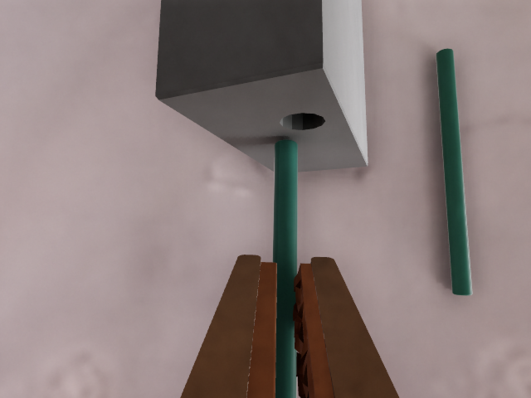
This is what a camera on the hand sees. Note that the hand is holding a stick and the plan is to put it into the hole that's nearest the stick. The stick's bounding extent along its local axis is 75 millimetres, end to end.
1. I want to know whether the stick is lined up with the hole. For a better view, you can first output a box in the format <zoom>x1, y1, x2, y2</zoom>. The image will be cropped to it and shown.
<zoom>160, 60, 370, 270</zoom>
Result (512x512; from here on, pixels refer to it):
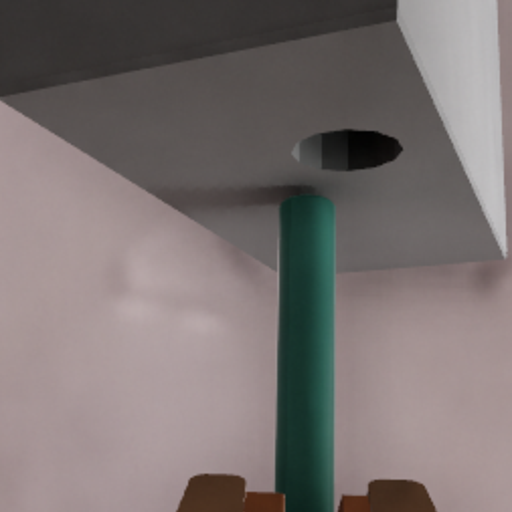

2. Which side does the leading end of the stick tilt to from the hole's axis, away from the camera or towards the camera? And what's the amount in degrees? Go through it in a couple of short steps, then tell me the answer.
If it were straight, the stick would be seen about 72° from end-on
It's seen about 68° from end-on
Its back end leans 72 - 68 = 4° towards the camera, so its leading end points away from the camera
Final answer: 4 deg away

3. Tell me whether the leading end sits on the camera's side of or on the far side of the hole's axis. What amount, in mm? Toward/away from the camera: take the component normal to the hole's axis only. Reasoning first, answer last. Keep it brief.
Leading end at [307, 203], hole at [346, 151]
Gap along the axis ≈ 1.1 mm
Pushed straight in, it lands at [307, 192]
Its miss has a component of 39.3 px away from the camera
Scale that way ≈ 4.18 px/mm
Offset = 39.3 / 4.18 = 9.4 mm
Final answer: 9.4 mm to the far side

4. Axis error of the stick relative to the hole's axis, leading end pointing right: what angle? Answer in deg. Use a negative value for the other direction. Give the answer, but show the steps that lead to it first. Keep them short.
Leading end at [307, 203]
20 mm back along its center line: [304, 426]
If it were straight, that would be at [307, 428]
The difference has a component of 2.8 px left
At about 11.85 px/mm, that's 2.8 / 11.85 = 0.2 mm
Its back end leans asin(0.2 / 20) = 1° that way, so its leading end points right
Final answer: 1

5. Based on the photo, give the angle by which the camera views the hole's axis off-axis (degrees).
69

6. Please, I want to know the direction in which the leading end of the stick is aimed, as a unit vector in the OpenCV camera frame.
[0.02, -0.98, 0.22]

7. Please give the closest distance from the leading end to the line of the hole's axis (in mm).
10.0

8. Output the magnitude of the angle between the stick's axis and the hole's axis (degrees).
4
